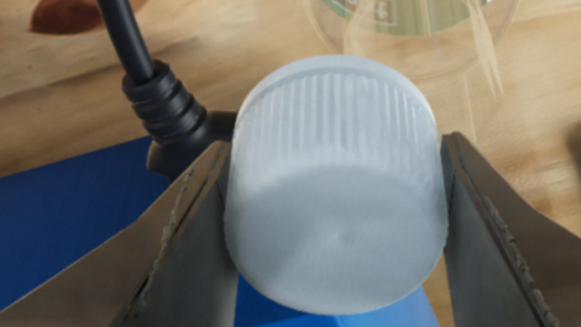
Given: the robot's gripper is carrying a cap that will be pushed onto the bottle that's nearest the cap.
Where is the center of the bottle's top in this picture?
(423, 100)
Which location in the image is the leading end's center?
(335, 139)
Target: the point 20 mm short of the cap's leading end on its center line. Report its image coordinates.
(335, 226)
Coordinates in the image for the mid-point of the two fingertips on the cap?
(334, 128)
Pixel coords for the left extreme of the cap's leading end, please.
(235, 145)
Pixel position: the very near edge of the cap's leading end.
(327, 54)
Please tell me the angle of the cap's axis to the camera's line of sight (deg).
37.6°
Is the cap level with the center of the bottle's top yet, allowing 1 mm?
no
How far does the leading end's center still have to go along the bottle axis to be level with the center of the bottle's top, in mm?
10.0 mm
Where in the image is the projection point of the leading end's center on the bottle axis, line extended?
(427, 138)
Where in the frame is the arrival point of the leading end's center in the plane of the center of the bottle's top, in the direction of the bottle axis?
(335, 101)
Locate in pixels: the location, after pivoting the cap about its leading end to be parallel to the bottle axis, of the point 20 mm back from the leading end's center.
(334, 228)
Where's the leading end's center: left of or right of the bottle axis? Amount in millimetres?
left, 14.5 mm
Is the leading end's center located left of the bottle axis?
yes
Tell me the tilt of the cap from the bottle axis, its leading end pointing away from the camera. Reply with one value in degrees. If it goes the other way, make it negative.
1.4
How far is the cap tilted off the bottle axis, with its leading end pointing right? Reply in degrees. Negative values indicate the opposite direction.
-0.5
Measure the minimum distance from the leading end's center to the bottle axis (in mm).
14.5 mm
